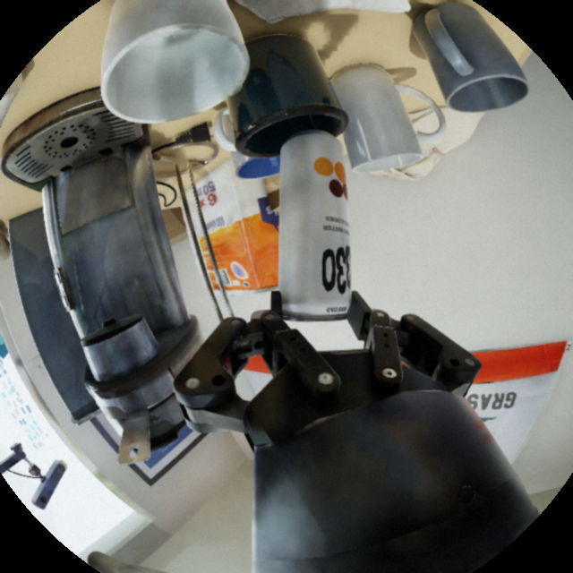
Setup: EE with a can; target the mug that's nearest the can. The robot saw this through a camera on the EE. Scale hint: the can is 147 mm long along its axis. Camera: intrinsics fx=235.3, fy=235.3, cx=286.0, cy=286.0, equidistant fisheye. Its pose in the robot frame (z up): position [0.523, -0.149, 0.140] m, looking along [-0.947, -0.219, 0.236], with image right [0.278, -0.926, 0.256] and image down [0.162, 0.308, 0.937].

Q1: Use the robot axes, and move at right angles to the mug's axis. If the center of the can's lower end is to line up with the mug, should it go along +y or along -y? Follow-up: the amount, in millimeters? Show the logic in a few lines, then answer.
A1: Move right ≈ -13.7 mm, along [0.44, -0.90, 0.00]
Move farther from the camera ≈ 0.0 mm, along [-0.90, -0.44, 0.00]
y: -13.7 × -0.9 + 0.0 × -0.44 = 12.3 mm
Answer: +y, 12.3 mm
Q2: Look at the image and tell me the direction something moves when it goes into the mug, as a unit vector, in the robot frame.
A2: [0.00, 0.00, -1.00]
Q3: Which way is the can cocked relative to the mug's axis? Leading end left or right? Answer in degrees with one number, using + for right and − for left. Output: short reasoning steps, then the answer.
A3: Leading end at (311, 145)
50 mm back along its center line: (314, 194)
If it were straight, that would be at (326, 197)
The difference has a component of 11.1 px left
At about 1.2 px/mm, that's 11.1 / 1.2 = 9.2 mm
Its rear end leans asin(9.2 / 50) = 11° that way, so its leading end points right
Answer: 11
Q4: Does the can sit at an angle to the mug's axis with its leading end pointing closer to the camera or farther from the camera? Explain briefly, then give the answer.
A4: If it were straight, the can would be seen about 72° from end-on
It's seen about 53° from end-on
Its rear end leans 72 - 53 = 19° closer to the camera, so its leading end points farther from the camera
Answer: farther
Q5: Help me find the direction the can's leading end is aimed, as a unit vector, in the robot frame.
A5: [-0.22, -0.31, -0.92]
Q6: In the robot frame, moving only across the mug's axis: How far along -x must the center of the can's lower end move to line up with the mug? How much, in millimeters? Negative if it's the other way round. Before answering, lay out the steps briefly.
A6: Move right ≈ -13.7 mm, along [0.44, -0.90, 0.00]
Move farther from the camera ≈ 0.0 mm, along [-0.90, -0.44, 0.00]
x: -13.7 × 0.44 + 0.0 × -0.9 = -6.0 mm
Answer: 6.0
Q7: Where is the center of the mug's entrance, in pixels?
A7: (293, 137)
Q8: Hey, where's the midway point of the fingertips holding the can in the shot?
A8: (313, 301)
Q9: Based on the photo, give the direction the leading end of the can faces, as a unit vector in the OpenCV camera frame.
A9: [-0.01, -1.00, 0.06]
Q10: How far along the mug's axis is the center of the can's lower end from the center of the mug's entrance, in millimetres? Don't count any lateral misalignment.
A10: 12.3 mm
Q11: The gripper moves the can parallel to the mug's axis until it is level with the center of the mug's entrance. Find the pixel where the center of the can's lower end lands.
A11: (307, 133)
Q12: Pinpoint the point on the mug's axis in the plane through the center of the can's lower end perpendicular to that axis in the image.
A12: (296, 149)
